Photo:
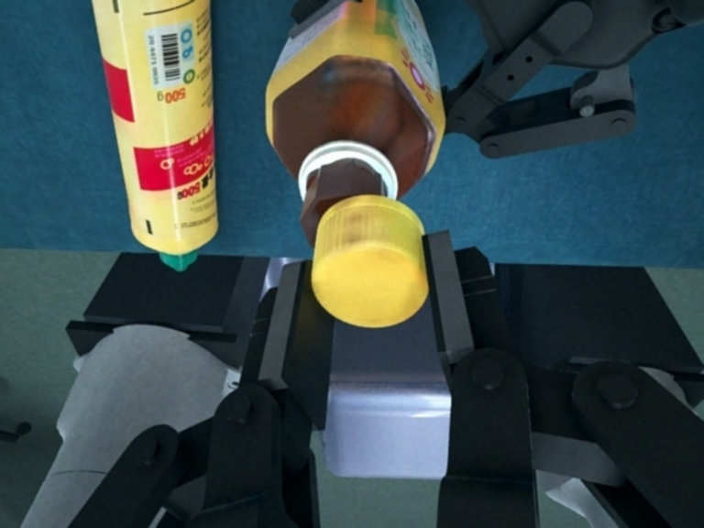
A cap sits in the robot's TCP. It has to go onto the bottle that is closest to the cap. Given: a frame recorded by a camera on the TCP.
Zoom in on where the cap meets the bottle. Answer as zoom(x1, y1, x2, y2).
zoom(230, 90, 470, 330)
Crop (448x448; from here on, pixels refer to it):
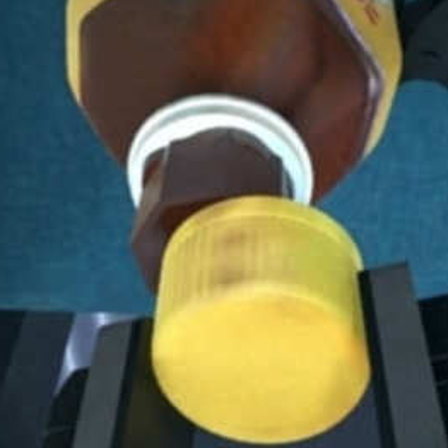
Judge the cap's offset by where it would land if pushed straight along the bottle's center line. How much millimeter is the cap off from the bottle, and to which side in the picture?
7 mm to the right
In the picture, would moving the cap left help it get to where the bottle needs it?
Yes
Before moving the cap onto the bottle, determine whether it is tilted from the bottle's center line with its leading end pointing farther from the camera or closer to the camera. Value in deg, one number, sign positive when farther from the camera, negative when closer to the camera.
-0.3
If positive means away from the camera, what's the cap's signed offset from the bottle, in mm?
+2 mm
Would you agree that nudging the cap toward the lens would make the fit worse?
No
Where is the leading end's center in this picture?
(260, 280)
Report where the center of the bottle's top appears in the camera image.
(212, 256)
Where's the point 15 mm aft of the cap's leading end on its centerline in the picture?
(258, 352)
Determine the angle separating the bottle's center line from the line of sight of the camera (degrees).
38.0 degrees
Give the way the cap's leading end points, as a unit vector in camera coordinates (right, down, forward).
[0.04, -0.68, 0.74]
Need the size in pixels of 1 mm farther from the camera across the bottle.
5.4
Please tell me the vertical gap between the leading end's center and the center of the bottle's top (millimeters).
3 mm
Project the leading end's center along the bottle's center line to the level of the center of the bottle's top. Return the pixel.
(260, 266)
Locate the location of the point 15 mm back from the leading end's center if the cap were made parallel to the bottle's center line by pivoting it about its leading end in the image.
(258, 352)
